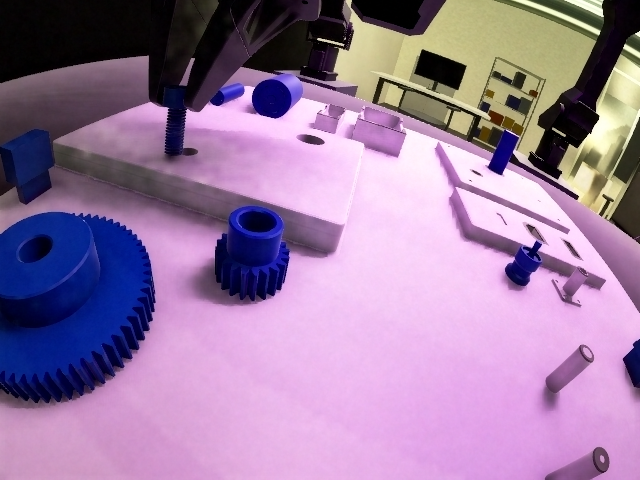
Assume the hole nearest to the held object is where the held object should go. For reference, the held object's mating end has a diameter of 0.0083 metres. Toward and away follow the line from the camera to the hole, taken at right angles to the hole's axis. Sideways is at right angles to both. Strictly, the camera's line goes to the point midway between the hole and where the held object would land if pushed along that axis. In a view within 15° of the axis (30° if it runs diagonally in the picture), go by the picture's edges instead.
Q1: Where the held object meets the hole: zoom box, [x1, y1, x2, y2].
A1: [110, 70, 220, 180]
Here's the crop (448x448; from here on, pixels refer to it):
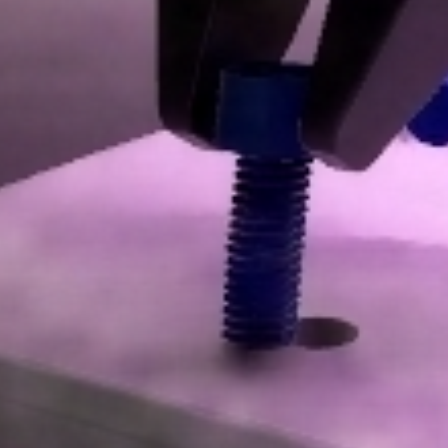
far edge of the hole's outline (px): [317, 316]
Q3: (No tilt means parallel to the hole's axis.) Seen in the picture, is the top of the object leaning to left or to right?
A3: right
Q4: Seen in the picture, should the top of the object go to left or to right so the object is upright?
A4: left
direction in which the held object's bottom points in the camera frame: [-0.24, 0.83, 0.51]
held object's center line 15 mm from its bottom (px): [271, 198]
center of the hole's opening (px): [317, 331]
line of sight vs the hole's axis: 67.7°
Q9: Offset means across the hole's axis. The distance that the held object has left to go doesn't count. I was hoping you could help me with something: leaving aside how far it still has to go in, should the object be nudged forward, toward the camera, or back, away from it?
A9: back
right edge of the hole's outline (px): [358, 331]
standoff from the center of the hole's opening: 1.7 mm
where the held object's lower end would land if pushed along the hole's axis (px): [258, 352]
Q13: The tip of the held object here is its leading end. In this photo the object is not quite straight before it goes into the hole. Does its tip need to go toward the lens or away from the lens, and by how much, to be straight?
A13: Away from the lens, 3.7°
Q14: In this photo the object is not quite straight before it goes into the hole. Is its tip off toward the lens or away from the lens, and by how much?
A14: Toward the lens, 3.7°
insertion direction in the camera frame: [-0.23, 0.79, 0.57]
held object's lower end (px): [259, 338]
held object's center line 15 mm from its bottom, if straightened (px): [264, 201]
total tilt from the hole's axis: 4.4°
